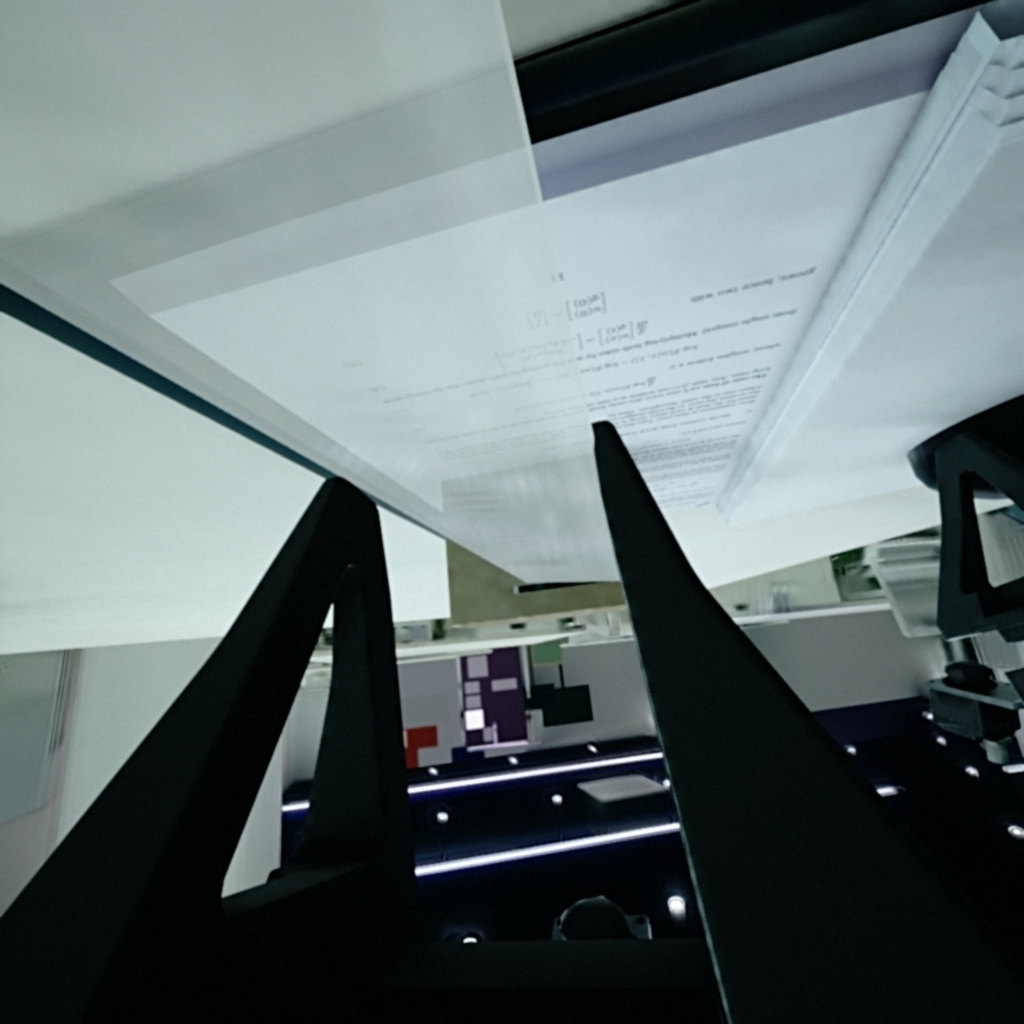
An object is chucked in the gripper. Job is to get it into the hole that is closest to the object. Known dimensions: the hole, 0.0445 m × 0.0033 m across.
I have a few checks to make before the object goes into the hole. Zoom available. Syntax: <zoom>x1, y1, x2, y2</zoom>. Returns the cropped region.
<zoom>450, 440, 680, 670</zoom>
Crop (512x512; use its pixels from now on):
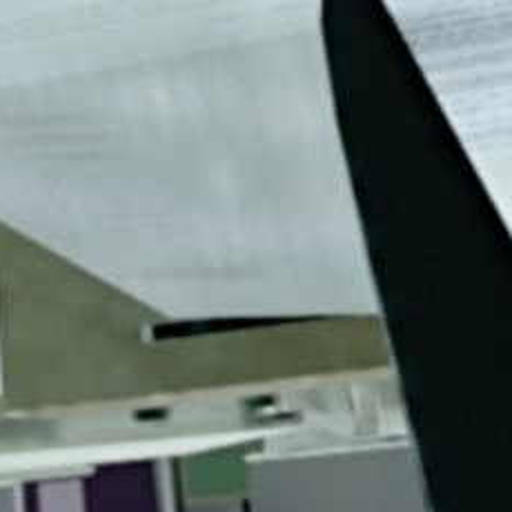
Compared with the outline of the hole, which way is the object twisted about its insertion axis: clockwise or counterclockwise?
It's twisted clockwise.
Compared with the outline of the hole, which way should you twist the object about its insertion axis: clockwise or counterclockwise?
Twist it counterclockwise.
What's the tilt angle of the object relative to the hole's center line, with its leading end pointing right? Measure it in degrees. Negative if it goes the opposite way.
-1
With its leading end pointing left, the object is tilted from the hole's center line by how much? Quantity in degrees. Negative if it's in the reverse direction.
1
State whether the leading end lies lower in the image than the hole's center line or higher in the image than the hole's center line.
Higher
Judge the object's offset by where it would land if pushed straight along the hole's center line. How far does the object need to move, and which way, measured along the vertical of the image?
1.3 mm toward the bottom
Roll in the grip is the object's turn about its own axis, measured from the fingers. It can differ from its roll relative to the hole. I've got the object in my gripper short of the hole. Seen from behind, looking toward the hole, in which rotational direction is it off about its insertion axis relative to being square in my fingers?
Clockwise
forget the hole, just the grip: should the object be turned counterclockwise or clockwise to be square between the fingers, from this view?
counterclockwise
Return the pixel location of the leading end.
(276, 310)
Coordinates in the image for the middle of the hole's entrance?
(257, 319)
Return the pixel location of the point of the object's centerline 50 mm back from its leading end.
(239, 271)
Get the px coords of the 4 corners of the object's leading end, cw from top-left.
(170, 307), (386, 302), (387, 313), (170, 317)
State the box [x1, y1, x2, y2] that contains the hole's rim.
[151, 296, 369, 341]
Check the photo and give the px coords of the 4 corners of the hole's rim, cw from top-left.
(151, 325), (366, 296), (369, 312), (152, 341)
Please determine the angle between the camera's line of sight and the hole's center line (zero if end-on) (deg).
11°
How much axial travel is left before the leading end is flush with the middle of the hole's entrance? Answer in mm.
Hard to tell when looking along the axis: probably 0 to 23 mm. A look from the side would settle it.
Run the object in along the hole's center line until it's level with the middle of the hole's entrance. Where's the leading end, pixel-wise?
(278, 312)
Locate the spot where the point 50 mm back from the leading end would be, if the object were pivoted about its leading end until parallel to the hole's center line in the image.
(232, 272)
